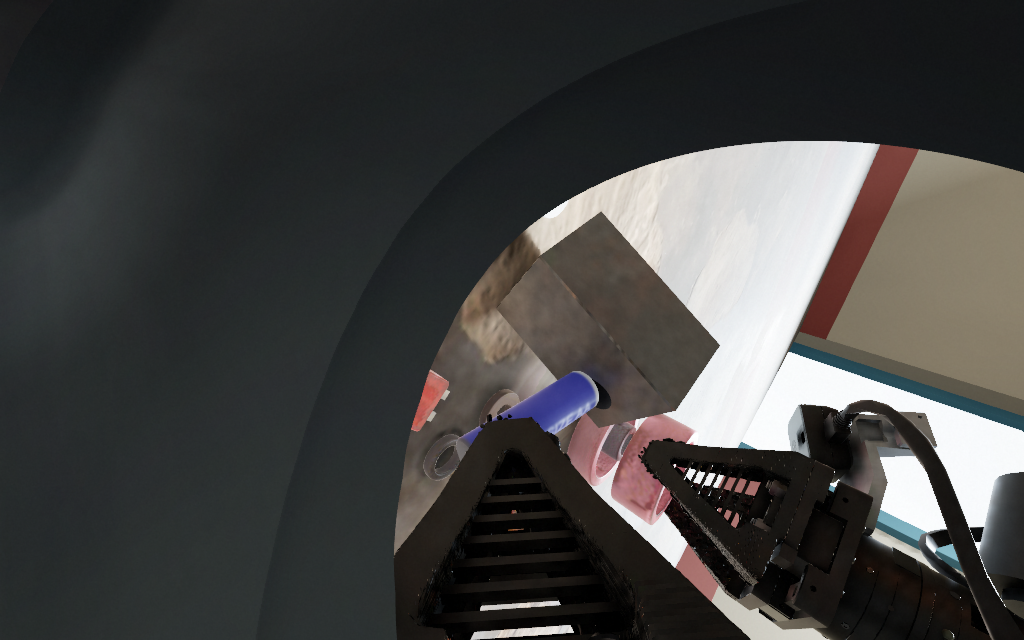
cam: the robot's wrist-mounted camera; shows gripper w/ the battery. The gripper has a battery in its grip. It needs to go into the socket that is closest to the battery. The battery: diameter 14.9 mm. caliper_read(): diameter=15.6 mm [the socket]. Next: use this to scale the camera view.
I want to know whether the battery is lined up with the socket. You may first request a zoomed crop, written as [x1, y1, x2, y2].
[520, 340, 650, 470]
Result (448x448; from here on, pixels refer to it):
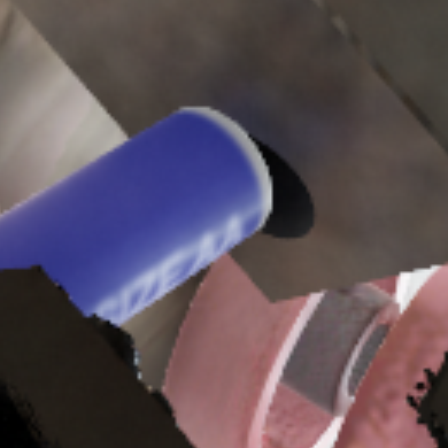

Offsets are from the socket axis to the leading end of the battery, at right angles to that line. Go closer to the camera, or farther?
Farther.

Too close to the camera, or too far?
Too close.

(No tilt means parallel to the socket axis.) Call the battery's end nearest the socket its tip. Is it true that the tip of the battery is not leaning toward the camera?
Yes

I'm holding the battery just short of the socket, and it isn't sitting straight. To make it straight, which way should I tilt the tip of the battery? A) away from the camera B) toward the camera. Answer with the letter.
B
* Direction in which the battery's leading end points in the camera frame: [0.77, -0.33, 0.55]
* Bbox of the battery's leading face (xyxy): [182, 103, 279, 219]
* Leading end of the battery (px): [229, 162]
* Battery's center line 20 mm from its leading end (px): [96, 246]
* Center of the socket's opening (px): [252, 183]
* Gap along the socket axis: 2 mm
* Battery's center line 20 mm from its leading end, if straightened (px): [116, 287]

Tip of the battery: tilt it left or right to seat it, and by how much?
Left by 11.7°

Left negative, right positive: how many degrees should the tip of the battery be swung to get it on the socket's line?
-11.7°
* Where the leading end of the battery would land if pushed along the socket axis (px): [241, 148]
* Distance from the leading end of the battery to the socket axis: 5 mm
